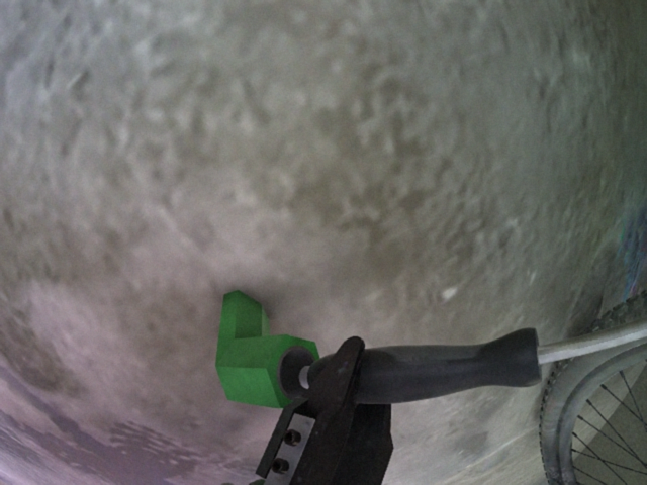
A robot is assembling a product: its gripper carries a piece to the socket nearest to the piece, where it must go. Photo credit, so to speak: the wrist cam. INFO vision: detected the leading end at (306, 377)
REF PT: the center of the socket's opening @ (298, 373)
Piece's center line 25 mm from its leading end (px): (351, 376)
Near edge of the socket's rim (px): (279, 373)
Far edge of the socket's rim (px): (316, 373)
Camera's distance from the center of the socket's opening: 14.5 cm
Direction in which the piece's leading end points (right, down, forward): [-0.75, 0.28, 0.60]
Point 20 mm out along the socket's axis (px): (333, 373)
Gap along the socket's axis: 0.0012 m
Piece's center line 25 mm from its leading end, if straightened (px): (351, 376)
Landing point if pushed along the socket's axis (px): (304, 377)
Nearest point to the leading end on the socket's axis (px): (300, 373)
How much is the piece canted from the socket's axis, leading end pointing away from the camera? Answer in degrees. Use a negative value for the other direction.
0
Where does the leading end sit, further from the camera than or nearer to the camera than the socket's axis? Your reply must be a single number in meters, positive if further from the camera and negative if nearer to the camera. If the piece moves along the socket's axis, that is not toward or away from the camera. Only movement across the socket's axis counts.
0.0036
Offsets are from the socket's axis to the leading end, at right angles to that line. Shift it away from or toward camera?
Toward
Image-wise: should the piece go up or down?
Up
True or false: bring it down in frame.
False
